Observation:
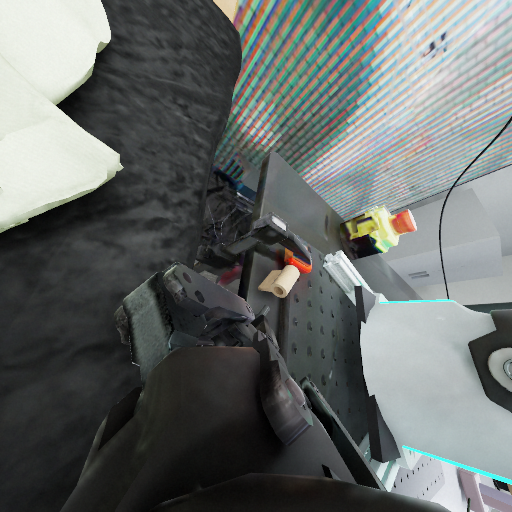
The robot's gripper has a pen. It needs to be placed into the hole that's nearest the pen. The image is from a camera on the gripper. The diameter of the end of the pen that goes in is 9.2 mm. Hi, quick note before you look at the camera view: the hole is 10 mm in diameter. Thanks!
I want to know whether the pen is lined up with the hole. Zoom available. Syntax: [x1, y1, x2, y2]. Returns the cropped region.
[210, 240, 310, 340]
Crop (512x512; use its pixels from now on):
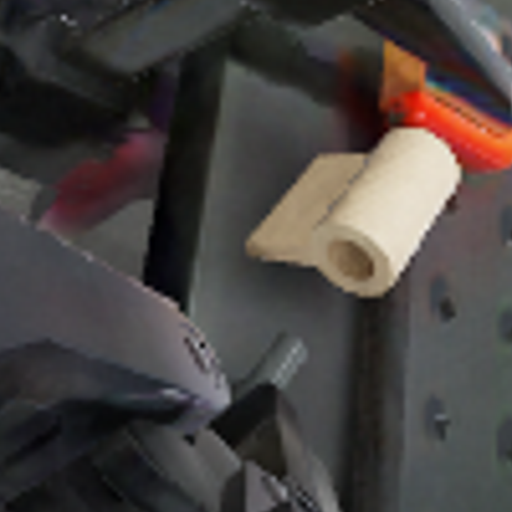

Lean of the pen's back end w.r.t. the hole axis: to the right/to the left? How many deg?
Unclear from this view: somewhere between 11.0° left and 21.0° right. I'd look again from closer, or from another side.

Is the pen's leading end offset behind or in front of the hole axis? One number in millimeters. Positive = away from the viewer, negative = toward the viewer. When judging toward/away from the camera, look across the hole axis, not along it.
0

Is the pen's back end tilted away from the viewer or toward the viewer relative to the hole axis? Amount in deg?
Unclear from this view: probably between 6.0° toward and 26.0° away. I'd look again from closer, or from another side.

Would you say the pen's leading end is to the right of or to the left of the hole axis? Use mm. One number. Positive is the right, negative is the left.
0

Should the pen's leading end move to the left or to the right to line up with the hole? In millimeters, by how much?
0 mm
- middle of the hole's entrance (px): (350, 259)
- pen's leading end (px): (293, 342)
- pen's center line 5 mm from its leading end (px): (276, 365)
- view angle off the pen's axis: 73.1°
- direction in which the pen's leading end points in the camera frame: [0.60, -0.66, 0.45]
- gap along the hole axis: 22 mm
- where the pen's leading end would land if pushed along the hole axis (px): (350, 260)
